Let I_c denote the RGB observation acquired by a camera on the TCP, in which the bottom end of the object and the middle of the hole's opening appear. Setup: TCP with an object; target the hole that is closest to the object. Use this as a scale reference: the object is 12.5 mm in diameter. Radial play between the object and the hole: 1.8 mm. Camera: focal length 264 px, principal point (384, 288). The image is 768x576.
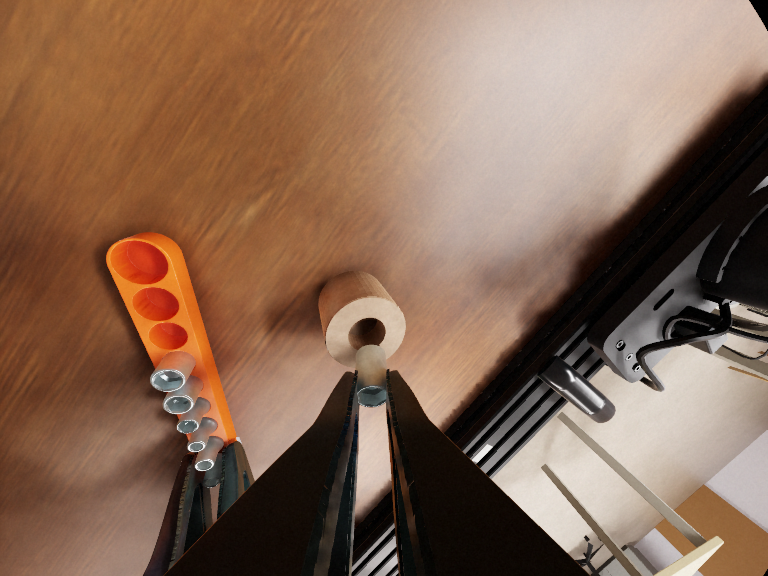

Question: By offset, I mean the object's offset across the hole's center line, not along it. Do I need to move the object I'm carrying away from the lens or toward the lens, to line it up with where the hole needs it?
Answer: I need to move it toward the lens.
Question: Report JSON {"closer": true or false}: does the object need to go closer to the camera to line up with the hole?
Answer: {"closer": true}
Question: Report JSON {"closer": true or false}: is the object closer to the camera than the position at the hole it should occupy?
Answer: {"closer": false}
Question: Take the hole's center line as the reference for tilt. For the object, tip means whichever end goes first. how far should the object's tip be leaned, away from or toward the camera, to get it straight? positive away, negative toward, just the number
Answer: +3°
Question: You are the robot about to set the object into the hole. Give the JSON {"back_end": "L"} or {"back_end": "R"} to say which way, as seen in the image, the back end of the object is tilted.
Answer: {"back_end": "L"}
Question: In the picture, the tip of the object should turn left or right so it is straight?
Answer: left
